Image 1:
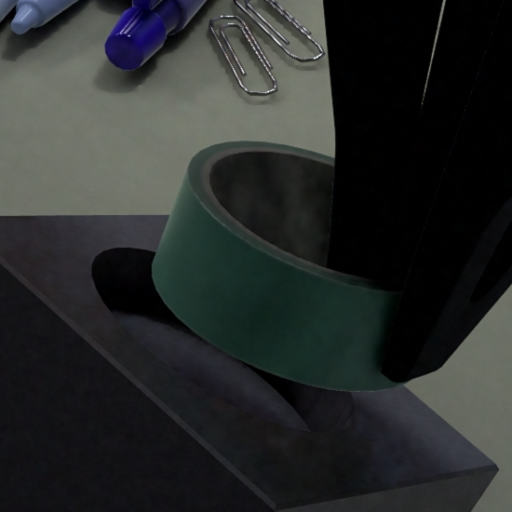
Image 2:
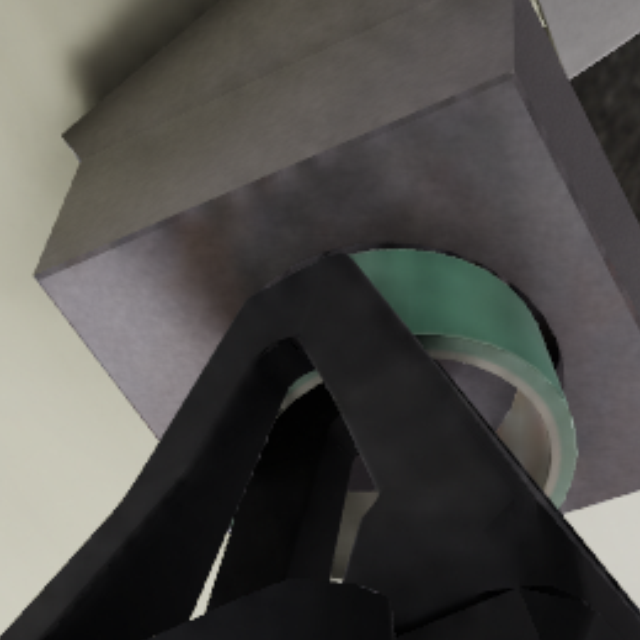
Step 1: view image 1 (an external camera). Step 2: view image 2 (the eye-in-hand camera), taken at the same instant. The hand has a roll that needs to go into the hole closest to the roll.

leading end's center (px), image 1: (288,311)
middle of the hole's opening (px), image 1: (224,337)
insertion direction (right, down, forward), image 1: [-0.51, 0.82, 0.27]
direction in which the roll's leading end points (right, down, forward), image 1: [-0.33, 0.87, 0.37]
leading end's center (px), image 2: (379,387)
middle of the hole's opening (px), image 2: (393,383)
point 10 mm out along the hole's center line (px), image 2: (389,431)
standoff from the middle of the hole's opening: 10.9 mm
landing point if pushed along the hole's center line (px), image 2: (384,335)
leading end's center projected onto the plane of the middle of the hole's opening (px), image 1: (251,370)

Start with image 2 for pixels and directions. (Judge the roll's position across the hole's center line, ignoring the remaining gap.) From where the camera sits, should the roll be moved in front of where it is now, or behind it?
behind

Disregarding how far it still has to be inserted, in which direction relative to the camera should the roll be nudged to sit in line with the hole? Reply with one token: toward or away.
away

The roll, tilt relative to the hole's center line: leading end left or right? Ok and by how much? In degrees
left, 12°

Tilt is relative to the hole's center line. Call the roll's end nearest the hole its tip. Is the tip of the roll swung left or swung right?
It's swung left.

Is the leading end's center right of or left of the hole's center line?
left

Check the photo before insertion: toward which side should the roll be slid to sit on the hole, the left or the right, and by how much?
The right, 1.8 mm

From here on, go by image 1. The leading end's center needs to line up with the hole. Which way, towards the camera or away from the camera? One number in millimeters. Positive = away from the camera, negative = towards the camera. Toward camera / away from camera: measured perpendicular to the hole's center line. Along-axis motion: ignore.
5.6

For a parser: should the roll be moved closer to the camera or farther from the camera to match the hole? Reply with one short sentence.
It should be moved farther from the camera.
